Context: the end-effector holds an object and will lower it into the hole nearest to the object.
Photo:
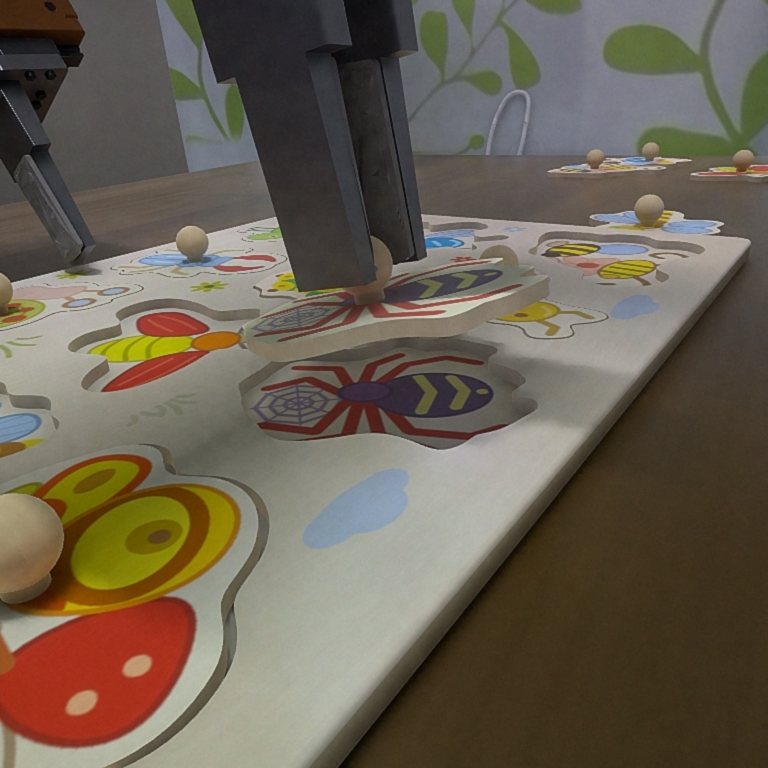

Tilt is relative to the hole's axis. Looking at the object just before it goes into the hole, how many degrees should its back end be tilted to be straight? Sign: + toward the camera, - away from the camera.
+6°
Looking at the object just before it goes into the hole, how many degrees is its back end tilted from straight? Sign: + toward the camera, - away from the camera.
-6°
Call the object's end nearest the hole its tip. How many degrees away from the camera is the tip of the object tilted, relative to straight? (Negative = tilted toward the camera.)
-6°
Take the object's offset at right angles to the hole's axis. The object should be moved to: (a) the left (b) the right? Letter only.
a
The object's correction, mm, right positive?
-2 mm
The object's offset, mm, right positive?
2 mm
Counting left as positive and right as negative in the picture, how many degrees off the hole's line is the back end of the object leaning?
9°
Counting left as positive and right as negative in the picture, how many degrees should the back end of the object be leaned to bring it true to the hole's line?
-9°
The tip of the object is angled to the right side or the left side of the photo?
It is angled to the right side.
